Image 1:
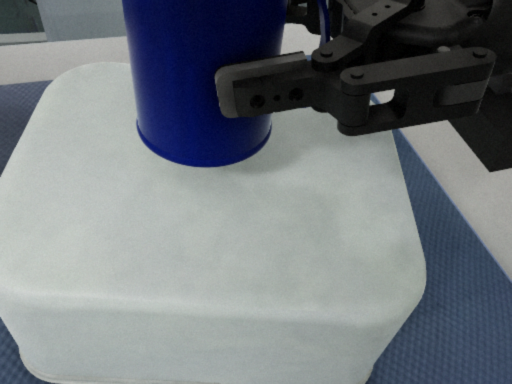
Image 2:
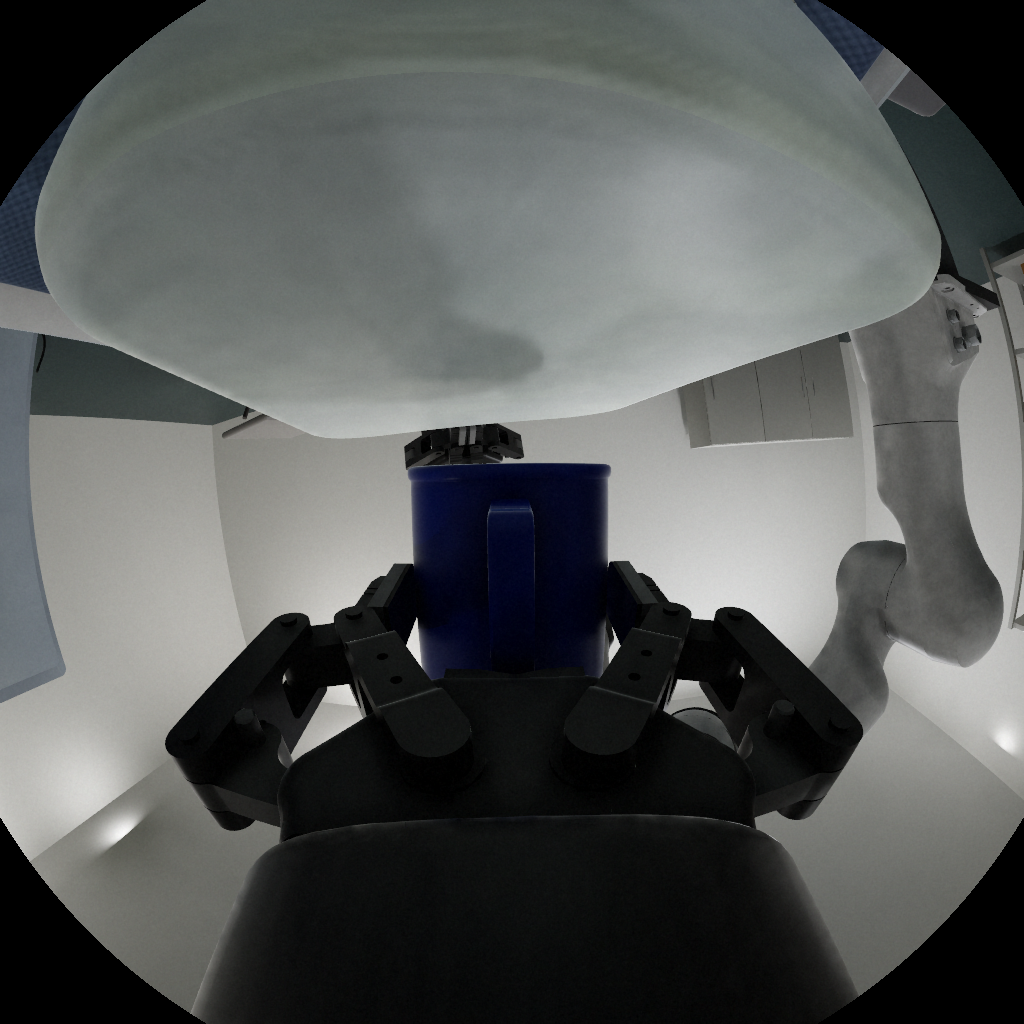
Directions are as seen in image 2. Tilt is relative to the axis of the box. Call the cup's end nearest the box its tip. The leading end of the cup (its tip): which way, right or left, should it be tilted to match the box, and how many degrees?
Left, 5°
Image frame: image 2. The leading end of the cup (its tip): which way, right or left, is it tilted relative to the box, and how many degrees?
Right, 5°
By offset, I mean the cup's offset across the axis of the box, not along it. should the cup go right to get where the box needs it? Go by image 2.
yes
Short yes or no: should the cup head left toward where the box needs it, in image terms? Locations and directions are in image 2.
No
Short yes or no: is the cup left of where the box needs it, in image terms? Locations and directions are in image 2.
Yes
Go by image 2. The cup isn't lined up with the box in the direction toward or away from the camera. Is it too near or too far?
Too far
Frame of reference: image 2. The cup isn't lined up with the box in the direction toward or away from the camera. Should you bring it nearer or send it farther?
Nearer
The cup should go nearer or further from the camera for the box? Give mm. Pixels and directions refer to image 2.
Nearer, 7 mm.
